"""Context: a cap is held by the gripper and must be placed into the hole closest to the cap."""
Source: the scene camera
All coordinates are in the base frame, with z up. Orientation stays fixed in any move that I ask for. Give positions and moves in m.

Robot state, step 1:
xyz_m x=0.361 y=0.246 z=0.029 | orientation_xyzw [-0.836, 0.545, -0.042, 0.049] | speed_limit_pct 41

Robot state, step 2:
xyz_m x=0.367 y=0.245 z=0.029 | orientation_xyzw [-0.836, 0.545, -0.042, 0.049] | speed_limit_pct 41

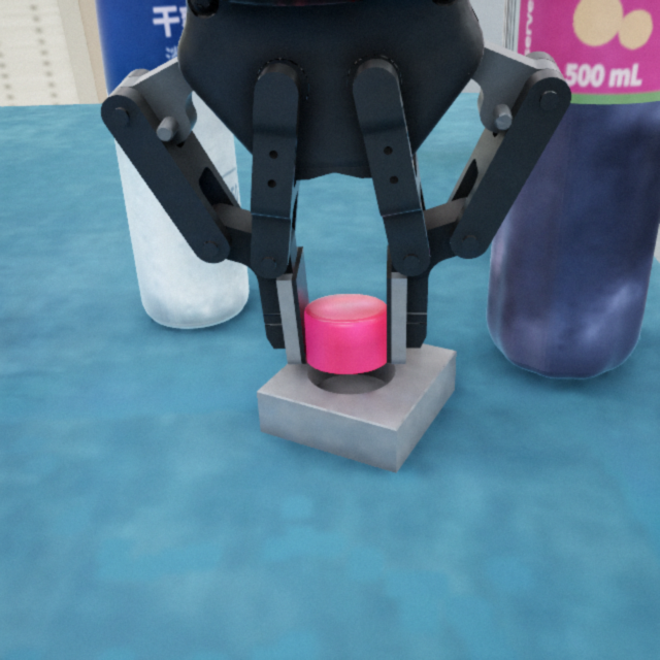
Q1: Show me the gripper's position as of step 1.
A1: x=0.361 y=0.246 z=0.029
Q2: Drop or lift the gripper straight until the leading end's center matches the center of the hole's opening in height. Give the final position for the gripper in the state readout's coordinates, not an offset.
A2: x=0.367 y=0.245 z=0.024
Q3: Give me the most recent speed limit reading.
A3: 41%
